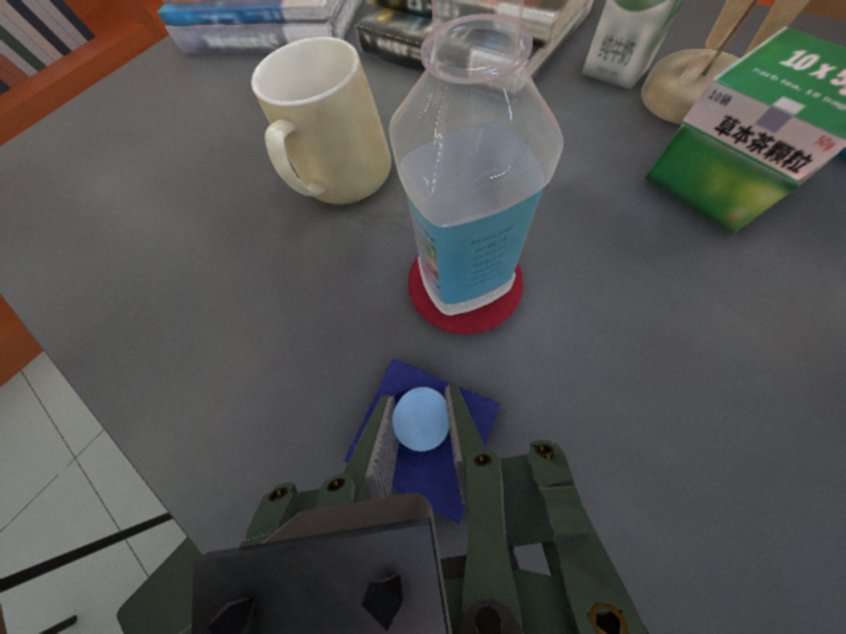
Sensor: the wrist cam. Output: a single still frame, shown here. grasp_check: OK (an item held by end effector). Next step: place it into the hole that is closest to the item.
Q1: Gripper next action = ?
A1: Swing the item's rear end 2° left and 15° up in the image, pivoting on its leading end. Move the item 6 mm left and 2 mm down in the image. Then slide it straight in.
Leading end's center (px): (423, 414)
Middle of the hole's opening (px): (413, 418)
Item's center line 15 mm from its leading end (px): (421, 419)
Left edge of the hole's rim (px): (384, 419)
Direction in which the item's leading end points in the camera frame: [0.07, 0.12, 0.99]
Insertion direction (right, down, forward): [0.11, 0.37, 0.92]
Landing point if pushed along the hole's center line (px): (424, 414)
